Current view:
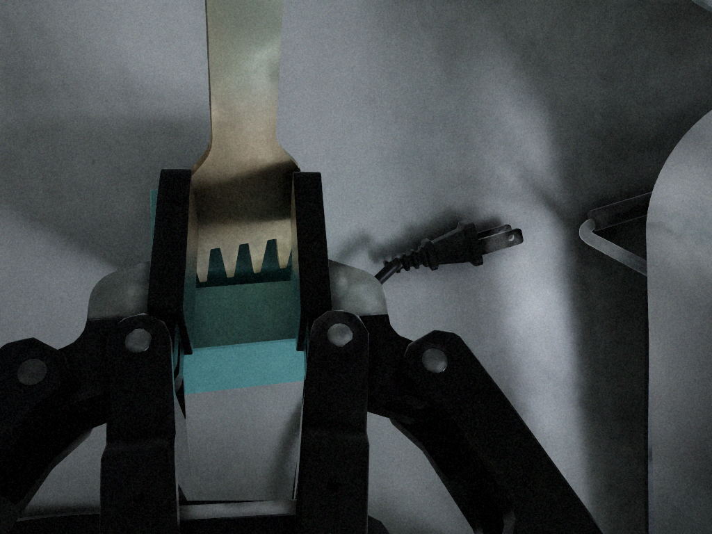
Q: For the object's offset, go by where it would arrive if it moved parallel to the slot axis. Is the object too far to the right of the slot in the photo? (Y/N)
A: Y
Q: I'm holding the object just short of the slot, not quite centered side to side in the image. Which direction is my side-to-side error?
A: Rightward.
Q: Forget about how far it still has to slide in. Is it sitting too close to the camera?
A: No
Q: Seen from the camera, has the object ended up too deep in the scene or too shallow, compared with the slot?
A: Too deep
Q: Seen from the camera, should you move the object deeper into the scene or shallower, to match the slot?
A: Shallower
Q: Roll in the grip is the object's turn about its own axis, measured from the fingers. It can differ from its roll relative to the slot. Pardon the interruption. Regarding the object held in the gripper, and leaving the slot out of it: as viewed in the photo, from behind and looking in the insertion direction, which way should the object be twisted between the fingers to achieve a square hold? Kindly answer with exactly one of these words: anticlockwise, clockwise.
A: clockwise
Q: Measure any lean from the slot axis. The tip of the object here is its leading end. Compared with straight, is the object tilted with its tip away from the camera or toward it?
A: It's tilted with its tip away from the camera.
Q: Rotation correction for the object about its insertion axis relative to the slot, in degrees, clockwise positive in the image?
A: +7
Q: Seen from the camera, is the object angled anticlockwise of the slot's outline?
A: Yes
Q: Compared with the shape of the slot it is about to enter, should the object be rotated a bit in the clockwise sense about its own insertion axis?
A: Yes
